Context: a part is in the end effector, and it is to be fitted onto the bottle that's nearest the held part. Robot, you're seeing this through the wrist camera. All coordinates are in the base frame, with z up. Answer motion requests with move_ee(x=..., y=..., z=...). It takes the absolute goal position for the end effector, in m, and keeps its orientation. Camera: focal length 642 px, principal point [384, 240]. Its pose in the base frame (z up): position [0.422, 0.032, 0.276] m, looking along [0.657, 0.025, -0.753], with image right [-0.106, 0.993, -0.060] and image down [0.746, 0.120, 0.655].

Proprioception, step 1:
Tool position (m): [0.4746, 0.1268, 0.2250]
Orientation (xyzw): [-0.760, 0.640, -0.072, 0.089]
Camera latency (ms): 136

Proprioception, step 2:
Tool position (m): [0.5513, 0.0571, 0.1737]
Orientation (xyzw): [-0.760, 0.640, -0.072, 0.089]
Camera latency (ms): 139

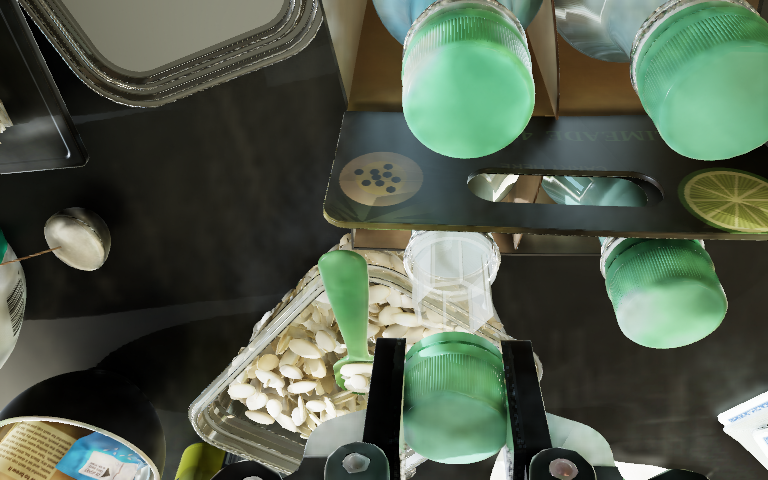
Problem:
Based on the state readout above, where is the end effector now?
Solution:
[0.5513, 0.0571, 0.1737]

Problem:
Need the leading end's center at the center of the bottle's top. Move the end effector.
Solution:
move_ee(x=0.5443, y=0.0559, z=0.1609)

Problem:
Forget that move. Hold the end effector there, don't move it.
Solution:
move_ee(x=0.5513, y=0.0571, z=0.1737)

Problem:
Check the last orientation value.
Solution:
[-0.760, 0.640, -0.072, 0.089]
